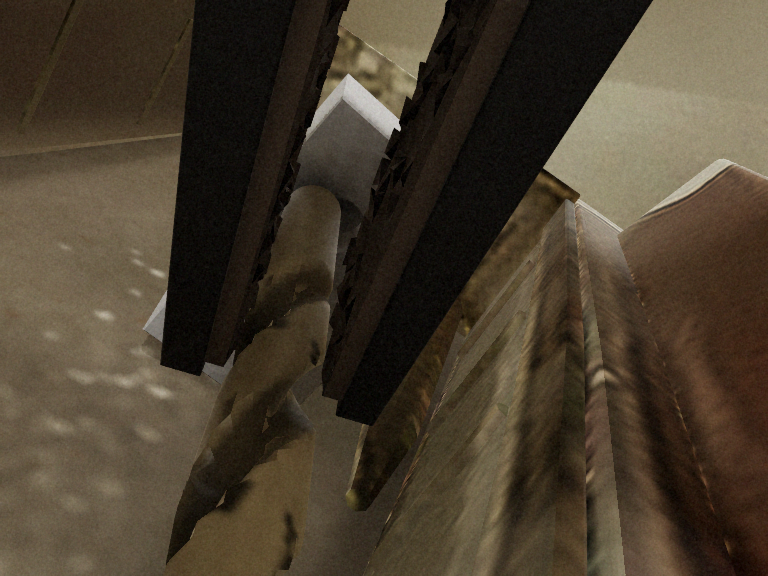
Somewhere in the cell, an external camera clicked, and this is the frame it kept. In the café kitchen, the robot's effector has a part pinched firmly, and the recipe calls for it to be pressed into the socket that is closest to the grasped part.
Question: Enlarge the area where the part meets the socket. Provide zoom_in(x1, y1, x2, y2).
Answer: zoom_in(140, 80, 360, 300)
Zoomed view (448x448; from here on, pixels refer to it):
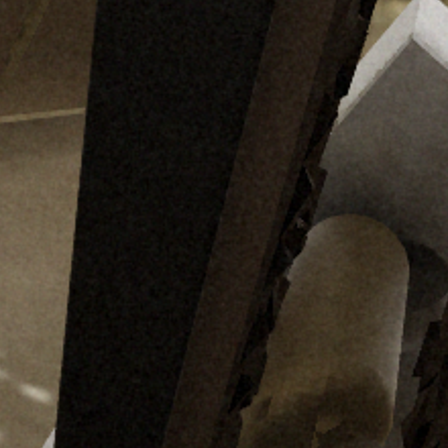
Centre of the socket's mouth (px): (398, 296)

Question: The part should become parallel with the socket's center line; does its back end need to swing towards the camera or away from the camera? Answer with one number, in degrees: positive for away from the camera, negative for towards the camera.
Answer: +1
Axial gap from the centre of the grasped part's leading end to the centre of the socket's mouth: 2.5 mm
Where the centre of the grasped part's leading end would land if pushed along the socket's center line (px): (354, 259)
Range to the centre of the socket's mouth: 14.3 cm
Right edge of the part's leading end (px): (408, 278)
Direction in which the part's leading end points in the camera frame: [-0.02, -0.39, 0.92]

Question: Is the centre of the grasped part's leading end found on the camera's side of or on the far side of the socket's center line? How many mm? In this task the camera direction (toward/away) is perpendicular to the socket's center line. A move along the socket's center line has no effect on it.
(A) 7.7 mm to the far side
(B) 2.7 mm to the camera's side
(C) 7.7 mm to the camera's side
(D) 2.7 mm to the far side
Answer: B
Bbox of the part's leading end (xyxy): [295, 212, 409, 321]
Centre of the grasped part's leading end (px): (352, 267)

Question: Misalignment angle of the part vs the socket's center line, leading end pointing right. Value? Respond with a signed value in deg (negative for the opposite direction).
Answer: 0
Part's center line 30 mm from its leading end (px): (323, 390)
